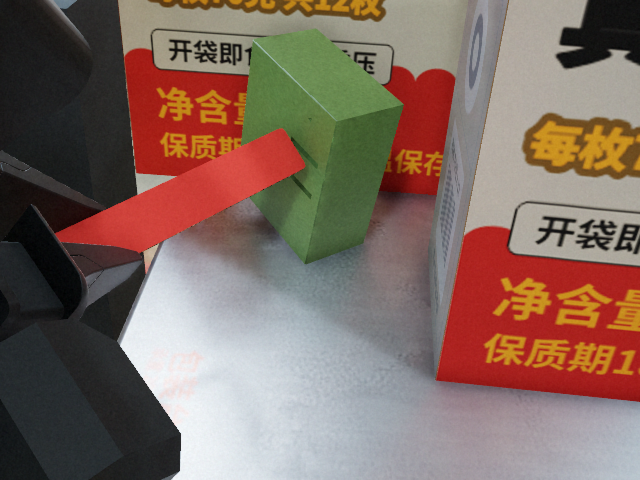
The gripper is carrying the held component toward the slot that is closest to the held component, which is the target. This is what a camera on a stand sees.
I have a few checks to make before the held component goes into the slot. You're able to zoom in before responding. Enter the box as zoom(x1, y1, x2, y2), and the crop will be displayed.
zoom(110, 60, 340, 290)
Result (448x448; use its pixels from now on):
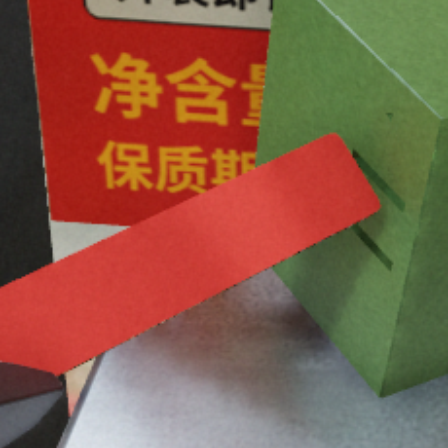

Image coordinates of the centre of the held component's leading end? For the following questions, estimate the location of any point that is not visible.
(358, 170)

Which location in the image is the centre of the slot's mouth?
(377, 180)

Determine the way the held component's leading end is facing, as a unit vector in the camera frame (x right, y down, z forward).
[0.76, -0.44, 0.48]

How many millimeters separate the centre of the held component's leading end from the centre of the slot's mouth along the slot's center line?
4.1 mm

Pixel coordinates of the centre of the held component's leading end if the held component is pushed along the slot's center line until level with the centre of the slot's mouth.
(375, 166)

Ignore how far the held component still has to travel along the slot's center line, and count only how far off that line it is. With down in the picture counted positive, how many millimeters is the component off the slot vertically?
-3.0 mm

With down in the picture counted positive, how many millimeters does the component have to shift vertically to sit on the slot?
3.0 mm

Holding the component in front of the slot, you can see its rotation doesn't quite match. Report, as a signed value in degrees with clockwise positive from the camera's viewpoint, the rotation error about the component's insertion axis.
+31 degrees

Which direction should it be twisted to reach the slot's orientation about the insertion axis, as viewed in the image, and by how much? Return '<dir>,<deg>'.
counterclockwise,31

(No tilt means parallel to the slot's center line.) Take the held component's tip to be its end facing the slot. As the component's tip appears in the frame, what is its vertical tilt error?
Tip tilted up

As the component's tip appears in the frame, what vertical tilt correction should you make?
Tip tilted down
